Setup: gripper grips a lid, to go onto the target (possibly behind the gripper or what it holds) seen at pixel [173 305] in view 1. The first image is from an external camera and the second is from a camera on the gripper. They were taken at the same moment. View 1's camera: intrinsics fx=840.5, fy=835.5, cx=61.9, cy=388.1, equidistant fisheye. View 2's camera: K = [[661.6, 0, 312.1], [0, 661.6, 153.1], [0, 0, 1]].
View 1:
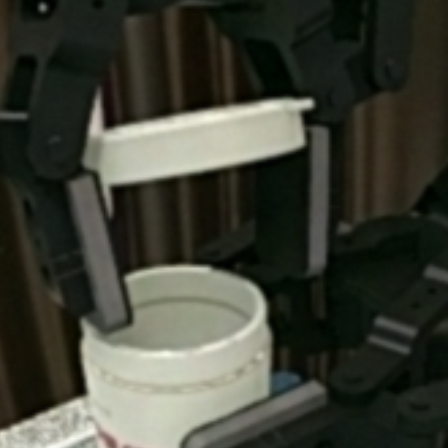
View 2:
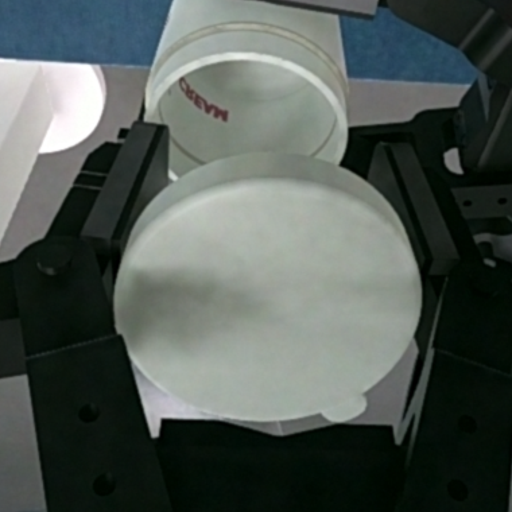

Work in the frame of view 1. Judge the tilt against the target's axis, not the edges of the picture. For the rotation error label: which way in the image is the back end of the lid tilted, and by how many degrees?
Left, 6.1°
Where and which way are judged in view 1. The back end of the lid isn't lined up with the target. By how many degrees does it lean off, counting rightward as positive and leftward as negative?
-6.1°
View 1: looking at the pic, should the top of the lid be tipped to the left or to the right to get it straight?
right
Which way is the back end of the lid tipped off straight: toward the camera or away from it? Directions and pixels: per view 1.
The back end is tipped away from the camera.
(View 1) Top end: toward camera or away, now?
away
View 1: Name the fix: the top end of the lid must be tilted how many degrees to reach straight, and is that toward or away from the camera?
13.8 degrees toward the camera
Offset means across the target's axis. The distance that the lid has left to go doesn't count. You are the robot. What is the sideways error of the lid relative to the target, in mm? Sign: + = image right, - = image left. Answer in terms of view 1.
+6.8 mm
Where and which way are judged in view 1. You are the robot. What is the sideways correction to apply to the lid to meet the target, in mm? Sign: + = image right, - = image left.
-6.8 mm
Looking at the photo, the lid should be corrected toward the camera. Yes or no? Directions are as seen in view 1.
Yes
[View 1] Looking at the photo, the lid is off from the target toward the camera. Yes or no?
No
